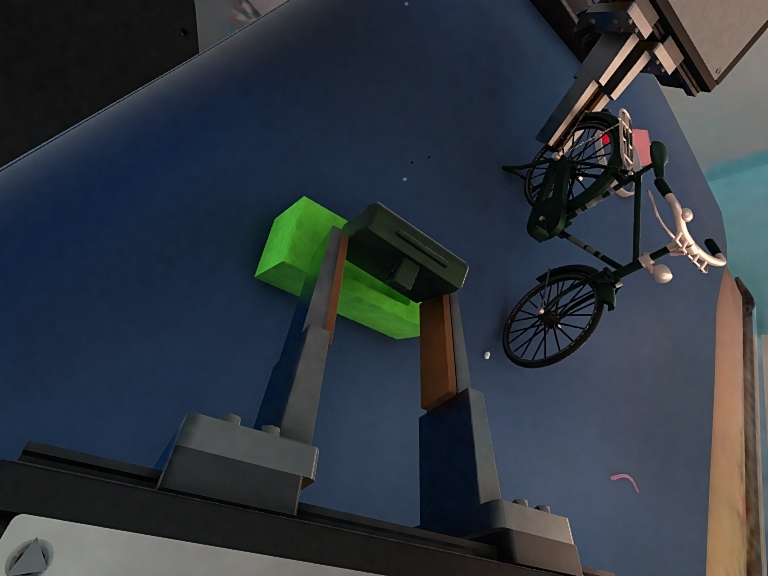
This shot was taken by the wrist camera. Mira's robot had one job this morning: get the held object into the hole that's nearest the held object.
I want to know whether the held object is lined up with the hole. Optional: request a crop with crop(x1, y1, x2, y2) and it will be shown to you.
crop(260, 150, 490, 380)
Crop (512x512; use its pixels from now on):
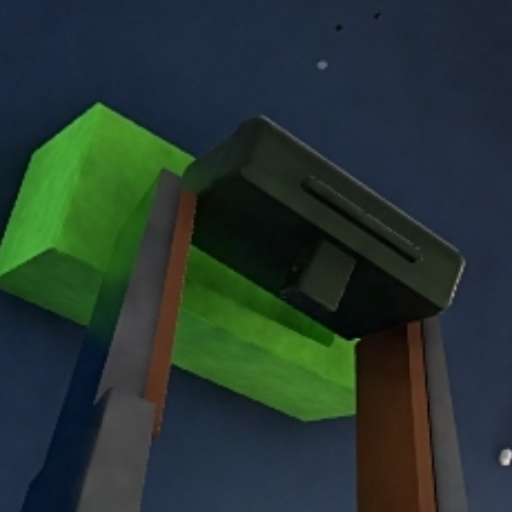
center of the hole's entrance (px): [251, 263]
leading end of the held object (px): [271, 255]
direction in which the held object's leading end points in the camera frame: [-0.45, 0.17, 0.87]
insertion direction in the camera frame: [-0.60, 0.19, 0.77]

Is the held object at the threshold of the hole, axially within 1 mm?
no
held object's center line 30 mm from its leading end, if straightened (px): [386, 211]
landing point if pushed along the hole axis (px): [234, 269]

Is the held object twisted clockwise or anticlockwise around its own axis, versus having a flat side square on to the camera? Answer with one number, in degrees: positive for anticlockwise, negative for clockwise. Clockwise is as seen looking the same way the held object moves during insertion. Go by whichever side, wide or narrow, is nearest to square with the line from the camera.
+35

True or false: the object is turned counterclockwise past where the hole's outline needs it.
False

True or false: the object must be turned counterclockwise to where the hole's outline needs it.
True

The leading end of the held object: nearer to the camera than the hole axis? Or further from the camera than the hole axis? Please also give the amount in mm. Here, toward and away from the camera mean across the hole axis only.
nearer, 4 mm

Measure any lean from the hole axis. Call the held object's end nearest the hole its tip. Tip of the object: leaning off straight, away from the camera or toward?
Away

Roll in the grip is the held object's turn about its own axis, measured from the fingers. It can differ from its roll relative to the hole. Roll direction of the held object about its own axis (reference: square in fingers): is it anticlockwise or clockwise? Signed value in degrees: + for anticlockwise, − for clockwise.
-7
